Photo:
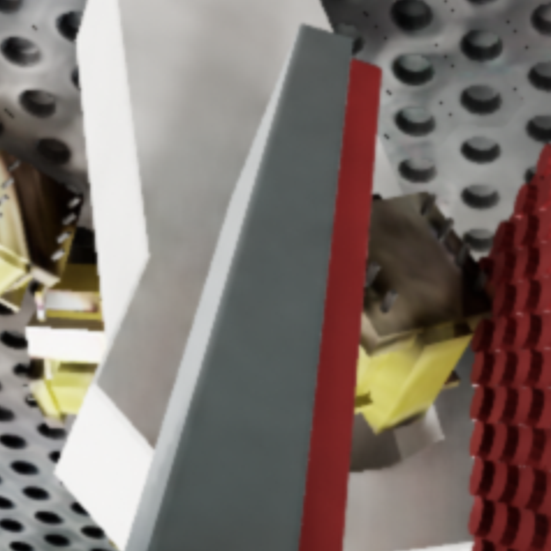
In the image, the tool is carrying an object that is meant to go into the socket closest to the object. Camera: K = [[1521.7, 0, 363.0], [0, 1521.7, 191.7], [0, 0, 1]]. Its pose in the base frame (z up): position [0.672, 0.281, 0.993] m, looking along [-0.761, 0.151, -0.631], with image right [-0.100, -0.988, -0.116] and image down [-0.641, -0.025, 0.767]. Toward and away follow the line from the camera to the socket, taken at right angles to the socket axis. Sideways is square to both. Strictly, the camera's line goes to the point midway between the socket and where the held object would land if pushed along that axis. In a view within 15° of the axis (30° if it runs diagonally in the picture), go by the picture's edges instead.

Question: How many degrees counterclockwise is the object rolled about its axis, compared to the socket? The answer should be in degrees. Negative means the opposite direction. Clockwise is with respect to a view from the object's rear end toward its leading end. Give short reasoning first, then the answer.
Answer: Across its leading end, its midline runs from [312, 287] to [398, 427]
Matched to the socket, that would run from [327, 286] to [383, 430]
So it's rolled about 11° counterclockwise
Answer: +11
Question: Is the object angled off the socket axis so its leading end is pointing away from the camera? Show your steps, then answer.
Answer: If it were straight, the object would be seen about 36° from end-on
It's seen about 44° from end-on
Its rear end leans 44 - 36 = 8° away from the camera, so its leading end points toward the camera
Answer: no
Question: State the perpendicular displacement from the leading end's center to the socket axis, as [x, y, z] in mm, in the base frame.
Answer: [0.8, 1.7, -0.5]
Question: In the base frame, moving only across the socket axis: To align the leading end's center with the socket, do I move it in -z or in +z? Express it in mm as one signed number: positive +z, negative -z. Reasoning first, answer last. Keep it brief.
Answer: Move right ≈ -1.9 mm, along [-0.40, -0.85, 0.35]
Move away from the camera ≈ -0.2 mm, along [-0.15, -0.32, -0.94]
z: -1.9 × 0.35 + -0.2 × -0.94 = -0.5 mm
Answer: -0.5
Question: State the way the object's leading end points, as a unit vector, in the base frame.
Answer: [-0.90, 0.41, 0.16]
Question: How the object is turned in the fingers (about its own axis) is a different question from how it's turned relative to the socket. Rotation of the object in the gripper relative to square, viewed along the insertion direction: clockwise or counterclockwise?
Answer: Counterclockwise
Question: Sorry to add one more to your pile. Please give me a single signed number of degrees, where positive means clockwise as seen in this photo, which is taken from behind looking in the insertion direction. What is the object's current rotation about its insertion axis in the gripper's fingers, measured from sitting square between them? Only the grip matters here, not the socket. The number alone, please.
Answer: -34
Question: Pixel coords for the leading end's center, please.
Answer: [354, 355]
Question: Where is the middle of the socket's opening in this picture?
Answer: [324, 364]
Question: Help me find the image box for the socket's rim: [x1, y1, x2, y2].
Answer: [208, 265, 439, 474]
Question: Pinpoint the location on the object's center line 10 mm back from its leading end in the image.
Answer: [389, 288]
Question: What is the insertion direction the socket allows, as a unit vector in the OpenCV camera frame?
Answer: [-0.33, 0.57, 0.75]
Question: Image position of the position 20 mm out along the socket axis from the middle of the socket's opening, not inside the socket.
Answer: [394, 255]
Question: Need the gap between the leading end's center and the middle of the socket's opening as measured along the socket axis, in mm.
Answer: 3.7 mm
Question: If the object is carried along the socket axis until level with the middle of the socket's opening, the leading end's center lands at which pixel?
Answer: [341, 374]
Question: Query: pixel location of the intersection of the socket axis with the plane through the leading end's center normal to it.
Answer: [336, 346]
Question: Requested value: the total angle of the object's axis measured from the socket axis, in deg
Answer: 9 degrees
